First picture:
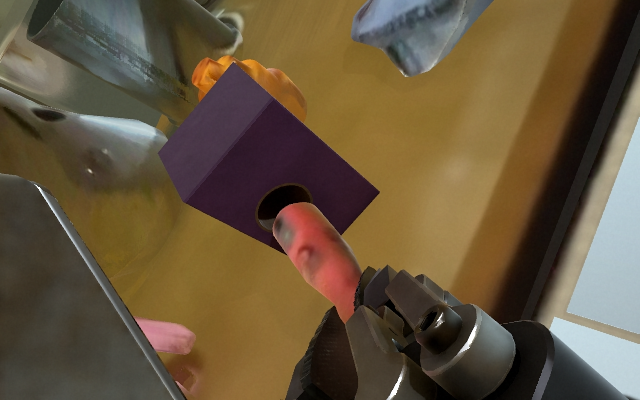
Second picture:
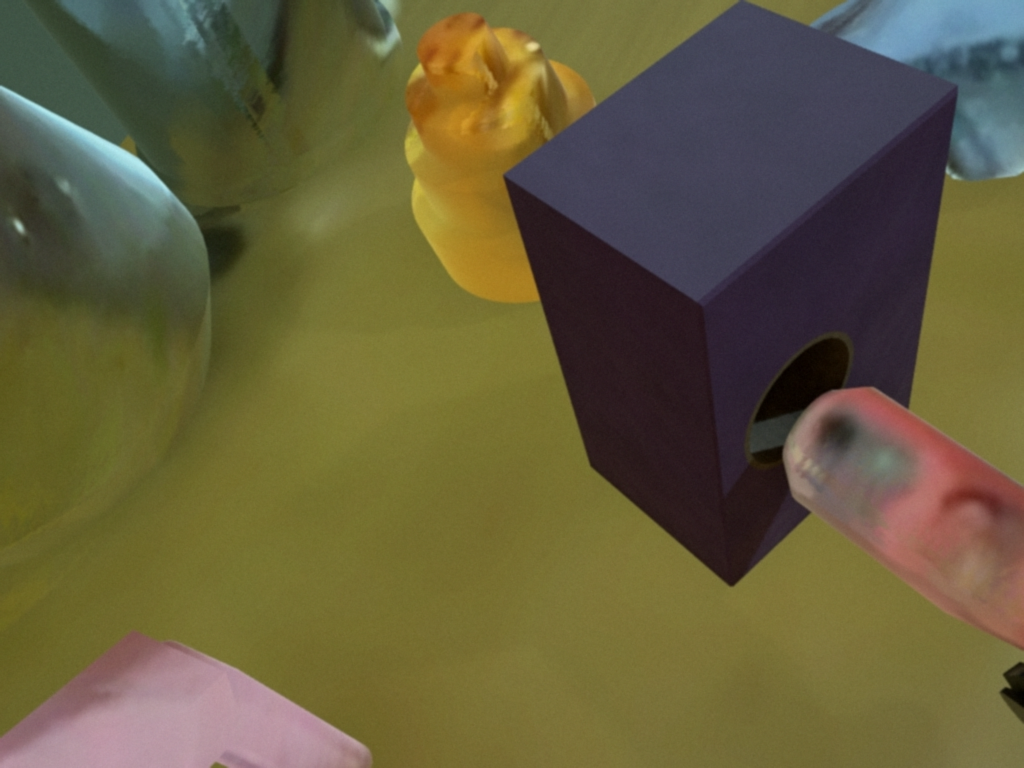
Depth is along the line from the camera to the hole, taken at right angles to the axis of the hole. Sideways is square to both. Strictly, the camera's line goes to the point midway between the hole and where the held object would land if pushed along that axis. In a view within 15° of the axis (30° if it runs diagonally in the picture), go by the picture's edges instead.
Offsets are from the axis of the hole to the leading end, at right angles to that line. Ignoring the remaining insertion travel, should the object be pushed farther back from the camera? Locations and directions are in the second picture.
No.
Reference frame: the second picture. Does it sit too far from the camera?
Yes.
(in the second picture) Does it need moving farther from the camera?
No.
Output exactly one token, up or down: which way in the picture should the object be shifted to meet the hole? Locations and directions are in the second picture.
up
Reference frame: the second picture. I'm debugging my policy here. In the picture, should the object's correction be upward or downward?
Upward
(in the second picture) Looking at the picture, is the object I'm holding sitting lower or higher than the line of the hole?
lower
